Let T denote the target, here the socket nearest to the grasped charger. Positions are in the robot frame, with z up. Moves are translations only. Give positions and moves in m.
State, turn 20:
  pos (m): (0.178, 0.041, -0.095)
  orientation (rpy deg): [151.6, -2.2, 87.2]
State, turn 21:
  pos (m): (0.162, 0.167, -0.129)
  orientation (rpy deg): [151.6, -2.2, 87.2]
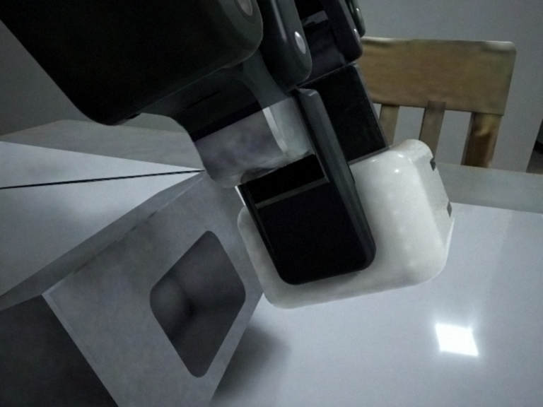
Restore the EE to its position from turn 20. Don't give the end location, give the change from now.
(0.016, -0.126, 0.034)

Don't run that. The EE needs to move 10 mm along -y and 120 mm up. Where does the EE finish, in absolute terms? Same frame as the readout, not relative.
(0.162, 0.157, -0.009)
